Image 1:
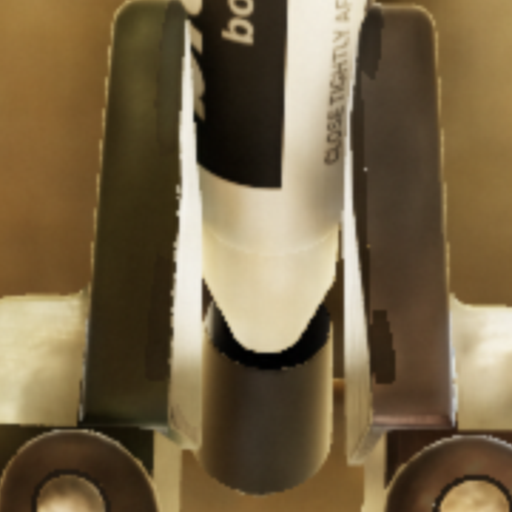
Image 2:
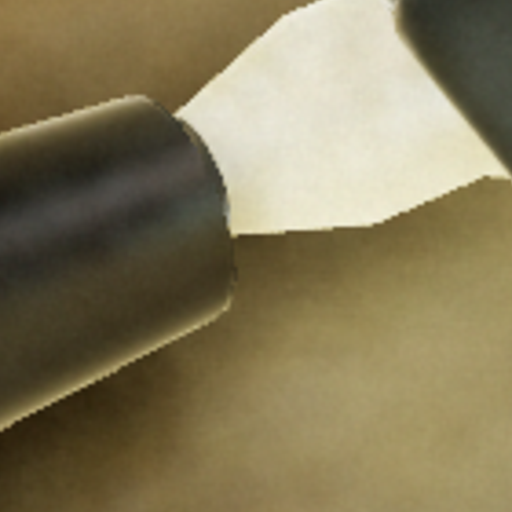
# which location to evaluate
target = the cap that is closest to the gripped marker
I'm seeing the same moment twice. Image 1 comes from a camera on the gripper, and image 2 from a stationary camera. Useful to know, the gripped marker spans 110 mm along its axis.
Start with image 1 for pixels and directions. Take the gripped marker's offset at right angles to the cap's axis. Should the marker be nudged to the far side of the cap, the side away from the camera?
Yes
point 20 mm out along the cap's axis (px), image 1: (276,196)

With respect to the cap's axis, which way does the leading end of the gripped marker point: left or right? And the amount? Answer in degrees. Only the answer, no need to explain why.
1 degree right
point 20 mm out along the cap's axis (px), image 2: (444,97)
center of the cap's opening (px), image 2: (172,206)
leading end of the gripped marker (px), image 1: (267,326)
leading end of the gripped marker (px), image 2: (197,176)

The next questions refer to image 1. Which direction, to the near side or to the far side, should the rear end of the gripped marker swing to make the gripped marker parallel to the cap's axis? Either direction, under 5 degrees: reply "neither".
neither

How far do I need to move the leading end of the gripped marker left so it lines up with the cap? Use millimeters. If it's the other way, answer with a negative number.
0
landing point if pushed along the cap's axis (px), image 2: (173,186)
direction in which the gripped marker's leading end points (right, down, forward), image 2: [-0.84, 0.36, -0.41]
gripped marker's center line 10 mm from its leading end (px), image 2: (331,118)
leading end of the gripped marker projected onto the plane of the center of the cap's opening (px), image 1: (266,335)
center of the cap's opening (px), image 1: (267,323)
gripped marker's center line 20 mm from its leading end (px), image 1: (270,196)

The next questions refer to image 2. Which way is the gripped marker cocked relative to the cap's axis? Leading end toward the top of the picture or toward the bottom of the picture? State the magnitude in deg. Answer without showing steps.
1 degree down
